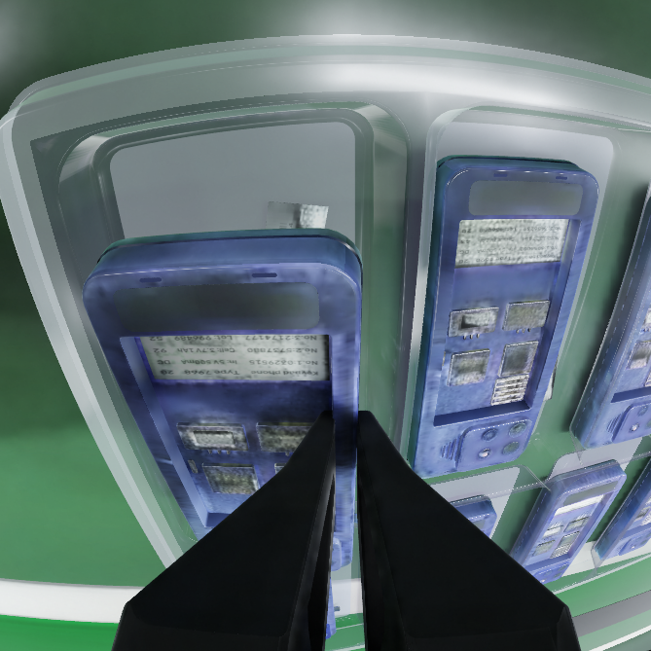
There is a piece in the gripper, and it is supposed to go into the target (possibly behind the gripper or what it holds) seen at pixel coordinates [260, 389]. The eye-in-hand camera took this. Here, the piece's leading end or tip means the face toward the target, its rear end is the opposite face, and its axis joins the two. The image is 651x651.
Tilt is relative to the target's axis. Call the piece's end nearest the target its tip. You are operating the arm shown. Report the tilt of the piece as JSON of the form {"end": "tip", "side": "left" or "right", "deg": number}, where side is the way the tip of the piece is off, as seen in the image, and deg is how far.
{"end": "tip", "side": "right", "deg": 12.4}
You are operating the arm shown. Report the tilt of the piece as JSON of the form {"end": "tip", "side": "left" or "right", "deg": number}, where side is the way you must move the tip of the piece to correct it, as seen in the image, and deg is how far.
{"end": "tip", "side": "left", "deg": 12.4}
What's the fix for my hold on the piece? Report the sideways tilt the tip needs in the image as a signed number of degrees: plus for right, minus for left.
-12.4°
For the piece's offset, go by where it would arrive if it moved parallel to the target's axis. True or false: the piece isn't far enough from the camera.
False
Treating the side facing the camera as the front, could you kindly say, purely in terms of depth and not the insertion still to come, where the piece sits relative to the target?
Behind it
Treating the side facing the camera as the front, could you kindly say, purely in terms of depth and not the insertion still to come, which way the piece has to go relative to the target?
Toward the front
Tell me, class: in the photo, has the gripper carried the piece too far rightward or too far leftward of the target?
It has carried it too far leftward.
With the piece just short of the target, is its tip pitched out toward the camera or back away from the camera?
Out toward the camera
